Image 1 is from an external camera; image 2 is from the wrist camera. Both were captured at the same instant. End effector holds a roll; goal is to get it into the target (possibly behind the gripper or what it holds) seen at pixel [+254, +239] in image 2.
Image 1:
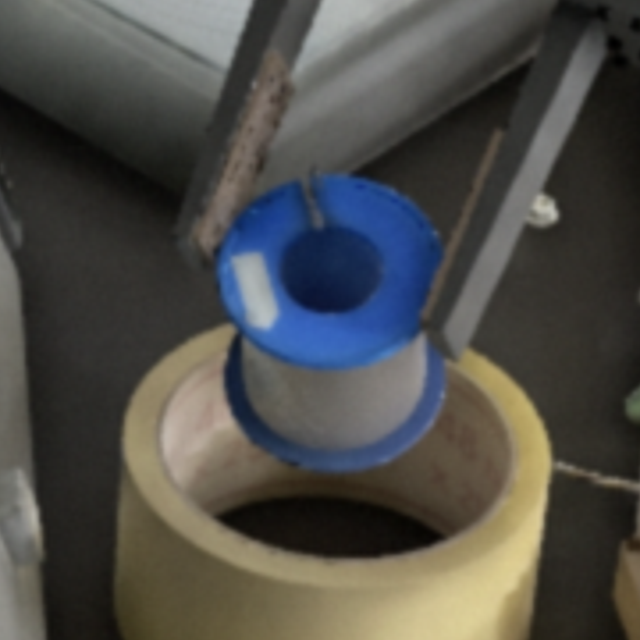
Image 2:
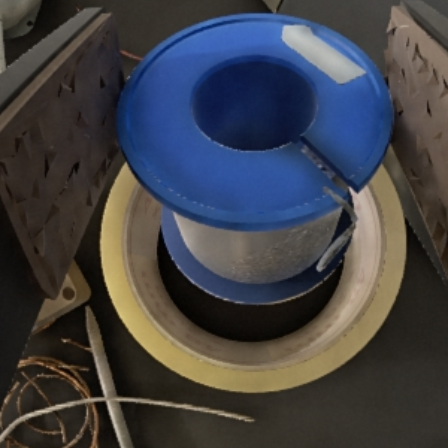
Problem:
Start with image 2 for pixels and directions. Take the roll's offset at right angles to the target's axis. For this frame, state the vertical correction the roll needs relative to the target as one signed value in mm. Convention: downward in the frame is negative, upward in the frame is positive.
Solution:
-5.1 mm
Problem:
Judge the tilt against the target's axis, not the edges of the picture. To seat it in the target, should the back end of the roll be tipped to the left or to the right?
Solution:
right
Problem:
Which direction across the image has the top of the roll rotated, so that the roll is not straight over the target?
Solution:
Left
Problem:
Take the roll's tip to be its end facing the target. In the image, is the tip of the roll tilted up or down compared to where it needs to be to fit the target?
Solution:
down
